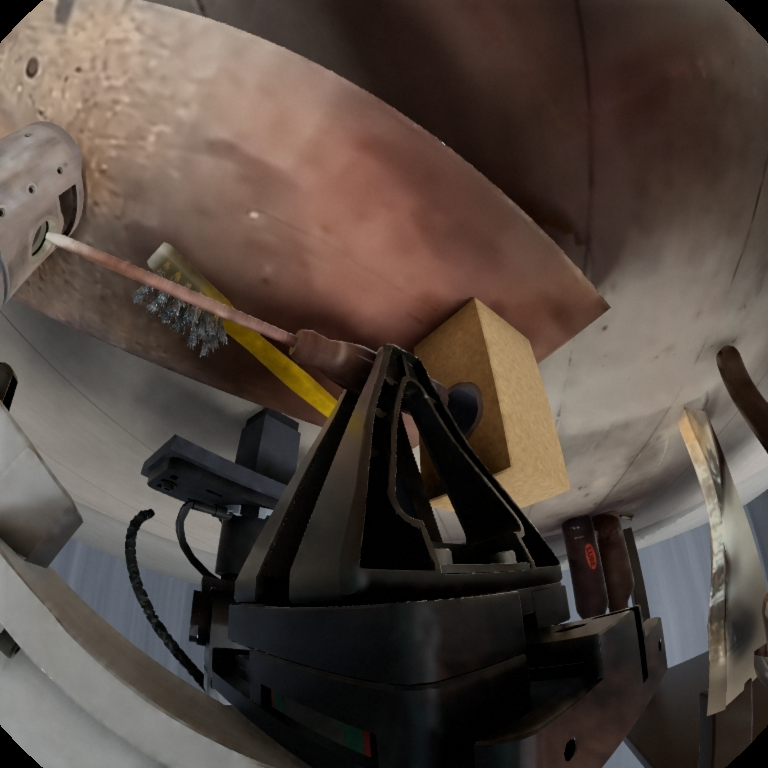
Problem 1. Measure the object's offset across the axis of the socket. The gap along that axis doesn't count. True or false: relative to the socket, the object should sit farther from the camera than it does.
False

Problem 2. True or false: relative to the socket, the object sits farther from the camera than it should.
True
